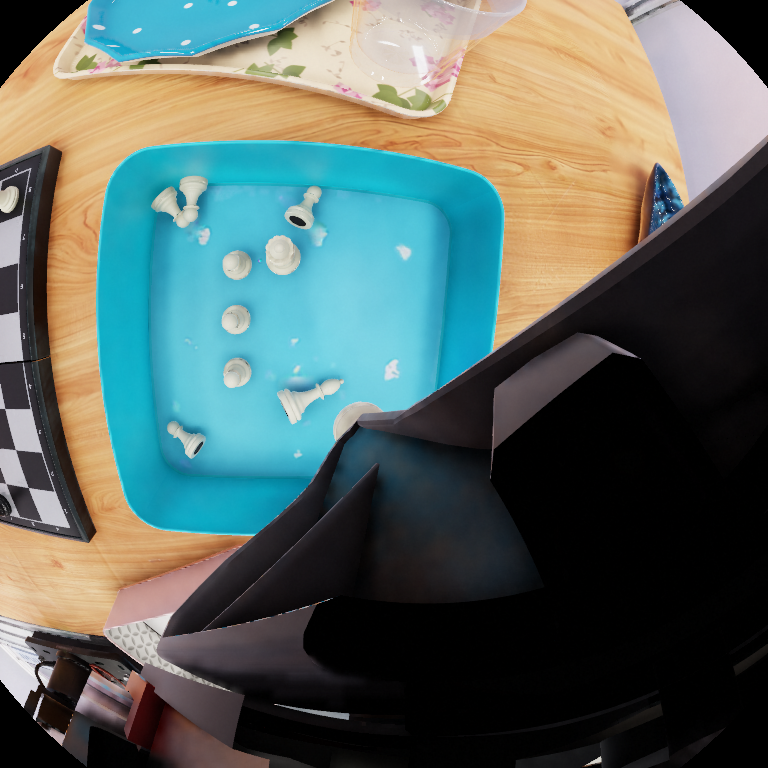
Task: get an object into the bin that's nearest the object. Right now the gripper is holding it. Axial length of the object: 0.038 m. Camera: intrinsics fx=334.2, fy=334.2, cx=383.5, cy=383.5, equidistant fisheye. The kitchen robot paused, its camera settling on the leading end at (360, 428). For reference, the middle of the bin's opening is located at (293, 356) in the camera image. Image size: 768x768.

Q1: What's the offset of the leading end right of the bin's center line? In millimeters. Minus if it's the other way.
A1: 16.9
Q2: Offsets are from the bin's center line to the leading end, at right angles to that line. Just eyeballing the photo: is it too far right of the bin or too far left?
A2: It's too far right.
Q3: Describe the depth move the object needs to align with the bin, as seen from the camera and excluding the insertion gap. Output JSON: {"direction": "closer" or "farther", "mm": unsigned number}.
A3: {"direction": "closer", "mm": 27.6}
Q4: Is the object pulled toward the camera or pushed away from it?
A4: pushed
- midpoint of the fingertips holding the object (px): (393, 427)
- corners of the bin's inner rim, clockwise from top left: (115, 154), (503, 182), (460, 519), (134, 526)
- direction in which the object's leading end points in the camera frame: [-0.29, -0.15, 0.95]
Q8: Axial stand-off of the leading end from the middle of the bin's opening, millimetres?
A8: Hard to tell from nearly end-on: roughly 19 to 34 mm. A side view would help.
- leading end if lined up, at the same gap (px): (292, 369)
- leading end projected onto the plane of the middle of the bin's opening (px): (350, 407)
